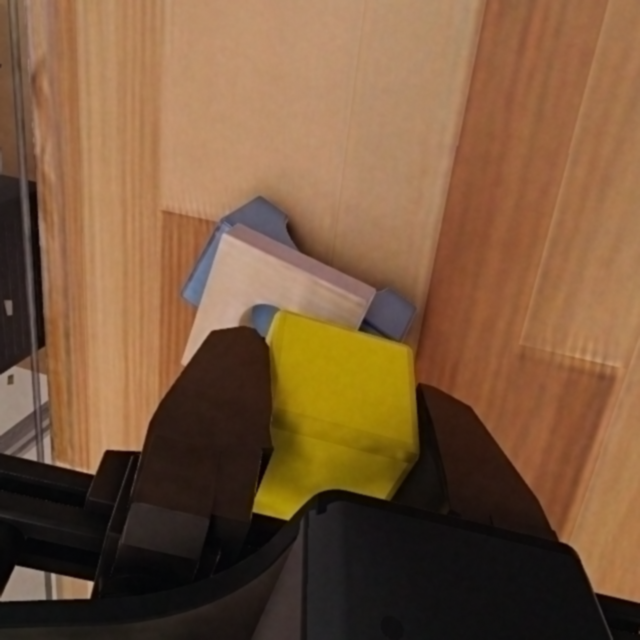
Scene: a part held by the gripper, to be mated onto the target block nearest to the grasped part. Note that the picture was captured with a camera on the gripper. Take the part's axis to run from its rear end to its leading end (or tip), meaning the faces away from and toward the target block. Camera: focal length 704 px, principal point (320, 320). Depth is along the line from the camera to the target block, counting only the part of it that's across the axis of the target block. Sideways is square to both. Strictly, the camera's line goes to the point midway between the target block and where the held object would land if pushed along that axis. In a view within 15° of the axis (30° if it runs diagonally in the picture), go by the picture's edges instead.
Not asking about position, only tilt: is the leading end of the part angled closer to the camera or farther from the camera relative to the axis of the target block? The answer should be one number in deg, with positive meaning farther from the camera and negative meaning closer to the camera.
-6
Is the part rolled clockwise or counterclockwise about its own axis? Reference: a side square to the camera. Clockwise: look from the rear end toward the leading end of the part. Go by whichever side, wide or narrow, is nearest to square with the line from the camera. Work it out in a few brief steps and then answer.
Across its leading end, its midline runs from (239, 404) to (361, 436)
Square to the camera, that would run from (237, 415) to (364, 426)
So it's rolled about 14° clockwise
=> Clockwise
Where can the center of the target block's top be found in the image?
(267, 335)
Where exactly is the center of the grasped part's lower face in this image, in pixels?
(301, 421)
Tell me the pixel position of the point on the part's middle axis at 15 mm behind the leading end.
(296, 475)
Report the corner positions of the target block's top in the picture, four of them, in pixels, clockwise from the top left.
(221, 230), (368, 302), (309, 432), (178, 364)
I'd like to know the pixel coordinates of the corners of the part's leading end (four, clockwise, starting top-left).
(278, 303), (414, 343), (318, 511), (208, 484)
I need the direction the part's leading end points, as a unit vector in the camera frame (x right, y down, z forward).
[0.05, -0.63, 0.77]
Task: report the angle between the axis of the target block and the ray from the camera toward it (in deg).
32
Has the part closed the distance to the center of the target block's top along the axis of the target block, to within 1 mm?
No
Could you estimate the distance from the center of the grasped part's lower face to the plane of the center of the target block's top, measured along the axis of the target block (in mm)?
34.2
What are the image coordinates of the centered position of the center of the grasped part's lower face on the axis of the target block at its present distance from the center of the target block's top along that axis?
(213, 395)
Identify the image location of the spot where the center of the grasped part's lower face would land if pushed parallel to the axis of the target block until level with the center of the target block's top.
(342, 355)
